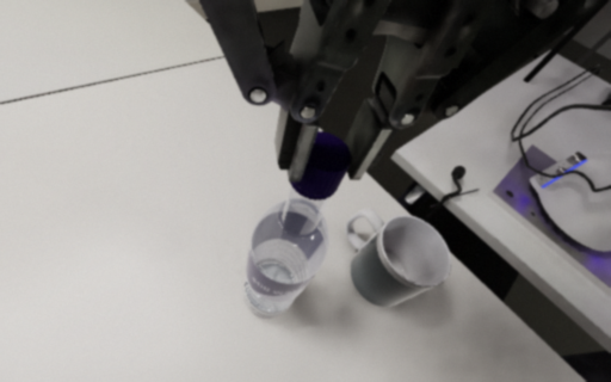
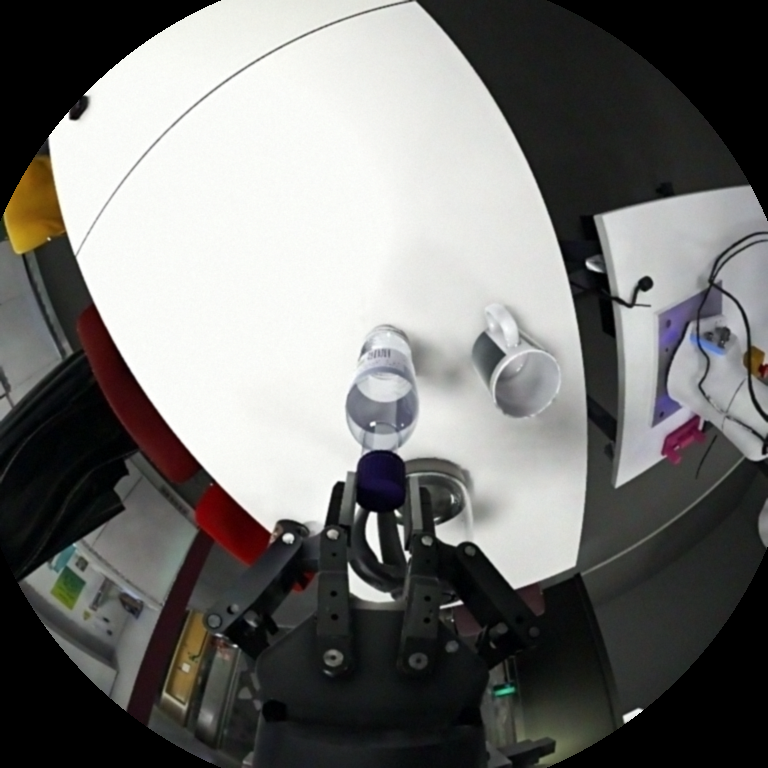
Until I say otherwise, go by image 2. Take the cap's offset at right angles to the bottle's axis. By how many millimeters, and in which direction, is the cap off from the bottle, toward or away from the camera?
5.6 mm toward the camera
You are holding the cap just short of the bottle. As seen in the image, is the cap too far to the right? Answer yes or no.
Yes
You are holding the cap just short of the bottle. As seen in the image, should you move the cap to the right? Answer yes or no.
No
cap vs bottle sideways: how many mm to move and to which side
1.4 mm, left
